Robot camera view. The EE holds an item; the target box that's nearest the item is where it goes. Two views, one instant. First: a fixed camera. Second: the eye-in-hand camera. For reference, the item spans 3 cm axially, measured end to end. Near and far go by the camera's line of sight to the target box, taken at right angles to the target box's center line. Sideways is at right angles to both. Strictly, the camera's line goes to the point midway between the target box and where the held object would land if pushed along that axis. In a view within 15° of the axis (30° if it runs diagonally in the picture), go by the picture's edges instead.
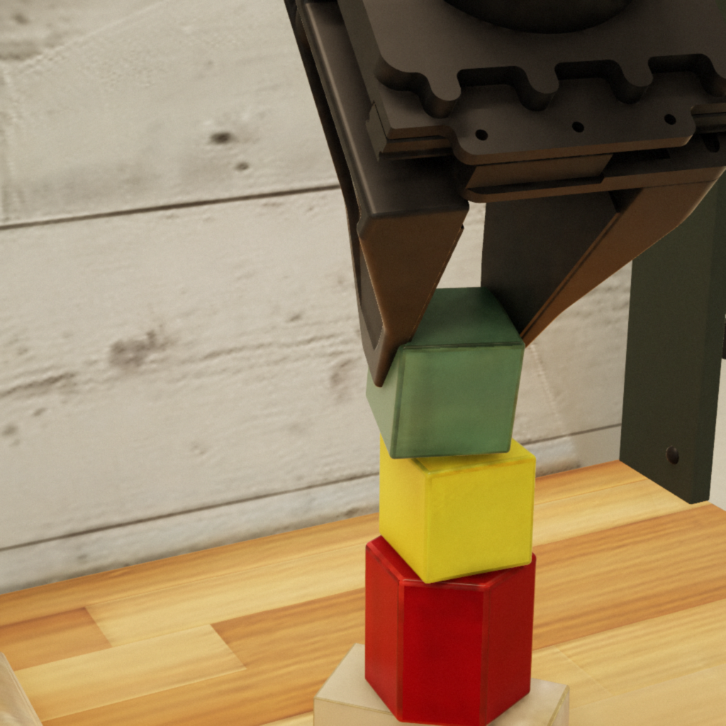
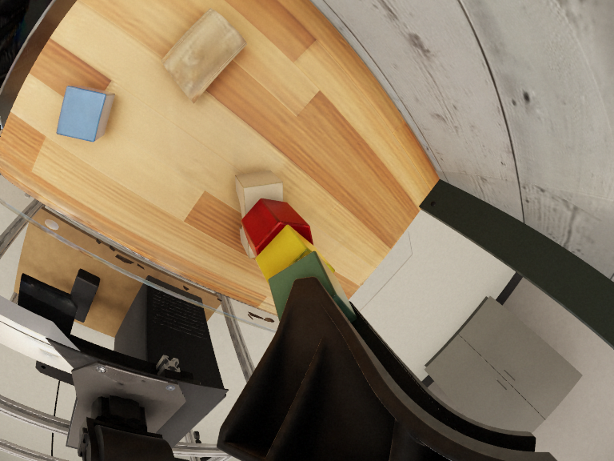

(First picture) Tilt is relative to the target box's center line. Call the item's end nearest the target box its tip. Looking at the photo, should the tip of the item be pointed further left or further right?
It should be pointed further right.
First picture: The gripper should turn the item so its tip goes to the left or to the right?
So the tip goes to the right.
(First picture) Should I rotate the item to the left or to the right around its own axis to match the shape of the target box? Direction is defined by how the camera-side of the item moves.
Right
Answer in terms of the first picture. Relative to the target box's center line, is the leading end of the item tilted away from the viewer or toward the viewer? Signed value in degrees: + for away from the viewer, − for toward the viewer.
9.3
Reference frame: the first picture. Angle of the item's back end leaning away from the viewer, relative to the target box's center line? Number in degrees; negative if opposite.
-9.3
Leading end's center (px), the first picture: (435, 425)
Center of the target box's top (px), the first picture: (457, 441)
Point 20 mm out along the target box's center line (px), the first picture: (459, 363)
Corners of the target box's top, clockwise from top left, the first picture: (379, 427), (485, 411), (538, 455), (427, 473)
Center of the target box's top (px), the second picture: (304, 279)
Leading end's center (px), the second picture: (303, 278)
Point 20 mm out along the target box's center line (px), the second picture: (320, 302)
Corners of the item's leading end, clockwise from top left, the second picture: (266, 278), (314, 249), (337, 278), (294, 303)
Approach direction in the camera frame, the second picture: [-0.42, -0.46, 0.78]
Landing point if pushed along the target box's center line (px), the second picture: (300, 273)
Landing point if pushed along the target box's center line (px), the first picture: (435, 442)
